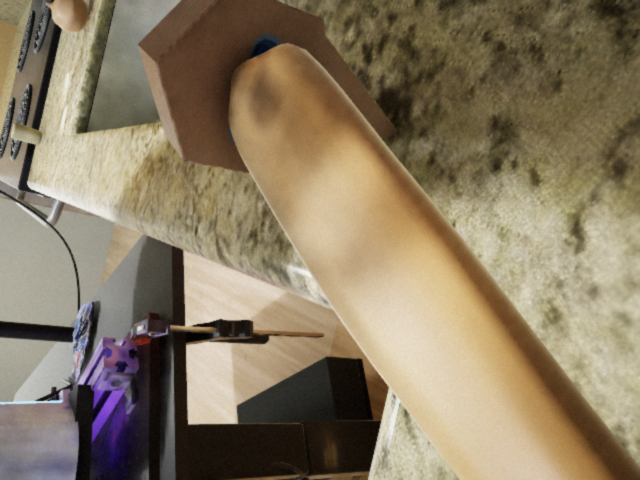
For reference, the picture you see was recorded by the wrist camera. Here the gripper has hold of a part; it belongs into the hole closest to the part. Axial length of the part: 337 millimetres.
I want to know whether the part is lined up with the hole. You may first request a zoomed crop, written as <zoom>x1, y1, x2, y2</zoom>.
<zoom>90, 0, 420, 330</zoom>
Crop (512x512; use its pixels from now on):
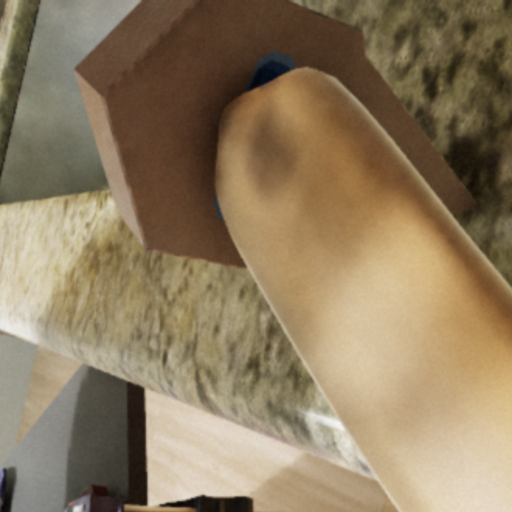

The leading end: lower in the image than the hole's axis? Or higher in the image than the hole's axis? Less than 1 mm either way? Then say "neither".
Higher

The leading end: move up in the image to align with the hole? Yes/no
No

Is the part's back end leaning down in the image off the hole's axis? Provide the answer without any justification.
Yes

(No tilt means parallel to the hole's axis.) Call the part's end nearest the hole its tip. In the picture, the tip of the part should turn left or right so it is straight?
left

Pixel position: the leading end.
(241, 125)

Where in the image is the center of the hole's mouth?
(254, 140)

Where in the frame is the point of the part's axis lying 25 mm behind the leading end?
(273, 171)

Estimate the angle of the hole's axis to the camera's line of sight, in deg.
25

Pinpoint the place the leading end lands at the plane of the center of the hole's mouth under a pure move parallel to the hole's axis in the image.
(239, 123)

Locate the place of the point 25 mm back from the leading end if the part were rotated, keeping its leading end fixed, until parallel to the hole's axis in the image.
(289, 158)
